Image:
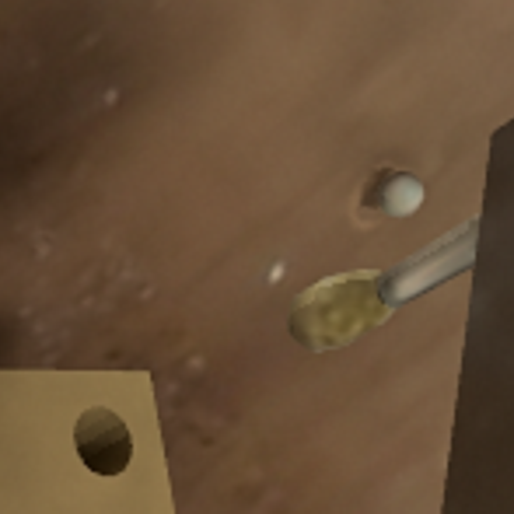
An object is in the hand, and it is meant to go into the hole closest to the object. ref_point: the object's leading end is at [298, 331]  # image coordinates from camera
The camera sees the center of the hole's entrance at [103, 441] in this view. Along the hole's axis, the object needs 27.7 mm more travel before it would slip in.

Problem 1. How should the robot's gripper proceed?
Move the object 2 mm away from the camera. Then push it straight in.
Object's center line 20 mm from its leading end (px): [466, 233]
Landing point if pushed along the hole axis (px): [92, 450]
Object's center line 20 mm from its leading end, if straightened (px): [466, 234]
